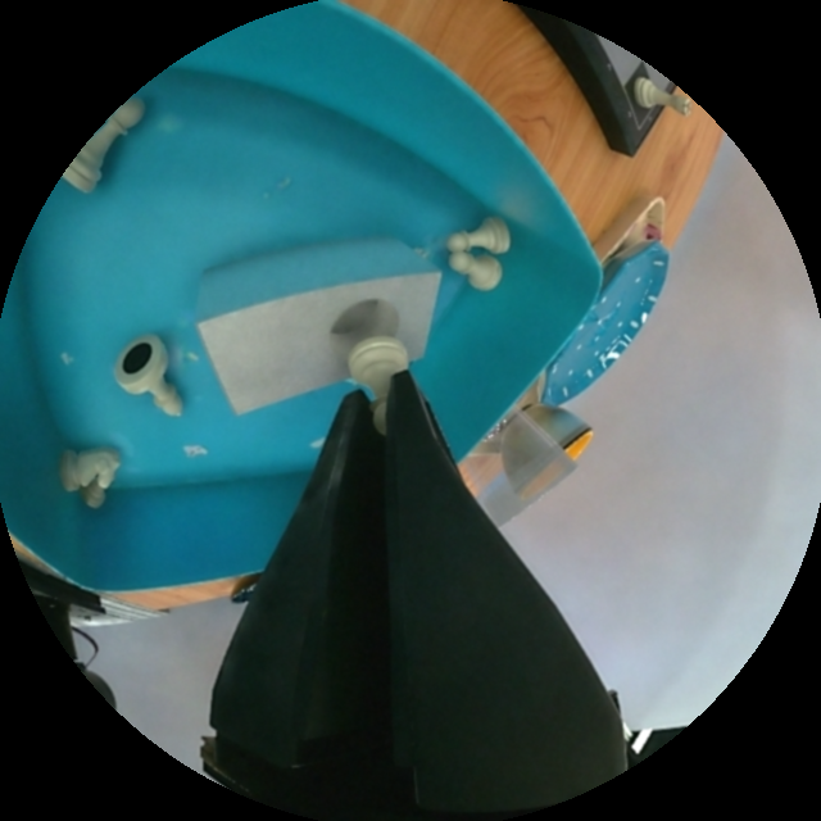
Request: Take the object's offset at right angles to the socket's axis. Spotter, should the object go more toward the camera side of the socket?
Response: Yes

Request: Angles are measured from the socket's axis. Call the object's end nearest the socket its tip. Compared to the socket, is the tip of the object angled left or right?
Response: Right.

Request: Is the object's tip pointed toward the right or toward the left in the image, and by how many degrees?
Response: Toward the right, 16.6°
